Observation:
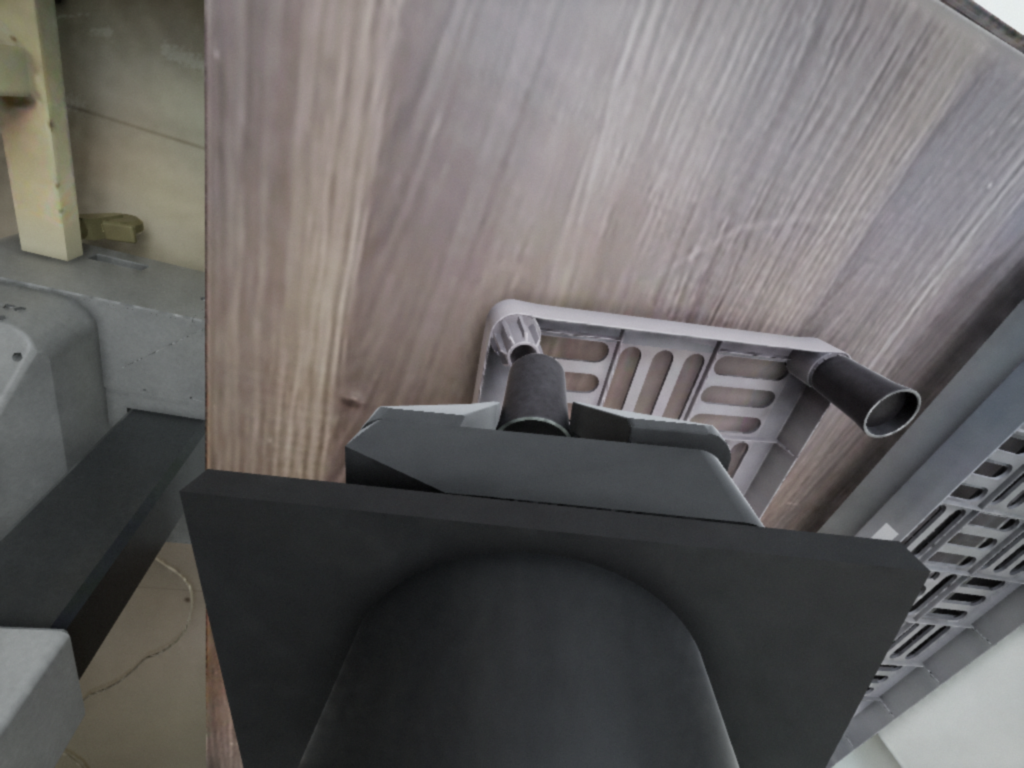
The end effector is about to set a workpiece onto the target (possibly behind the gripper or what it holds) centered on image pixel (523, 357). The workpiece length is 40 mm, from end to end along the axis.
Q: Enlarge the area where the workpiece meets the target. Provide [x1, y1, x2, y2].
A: [460, 320, 600, 460]
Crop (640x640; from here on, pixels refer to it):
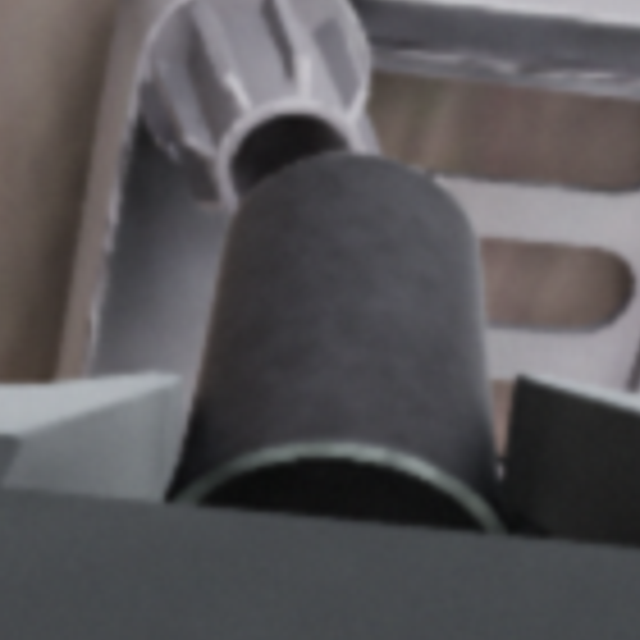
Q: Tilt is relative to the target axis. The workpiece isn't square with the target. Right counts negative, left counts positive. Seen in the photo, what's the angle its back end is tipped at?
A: 15°
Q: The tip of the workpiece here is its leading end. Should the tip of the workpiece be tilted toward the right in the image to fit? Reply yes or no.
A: no
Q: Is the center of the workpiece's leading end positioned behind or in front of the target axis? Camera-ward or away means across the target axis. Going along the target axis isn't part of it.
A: Behind
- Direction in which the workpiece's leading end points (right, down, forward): [0.08, -0.63, 0.77]
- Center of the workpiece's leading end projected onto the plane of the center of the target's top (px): (329, 191)
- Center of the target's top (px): (291, 171)
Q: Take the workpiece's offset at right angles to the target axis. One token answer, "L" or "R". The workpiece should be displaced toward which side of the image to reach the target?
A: L
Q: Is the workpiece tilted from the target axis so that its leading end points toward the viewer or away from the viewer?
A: Toward
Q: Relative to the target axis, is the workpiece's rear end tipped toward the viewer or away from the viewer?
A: Away
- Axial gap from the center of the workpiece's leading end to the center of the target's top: 10.9 mm
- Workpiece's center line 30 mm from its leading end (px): (338, 486)
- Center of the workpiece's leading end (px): (352, 248)
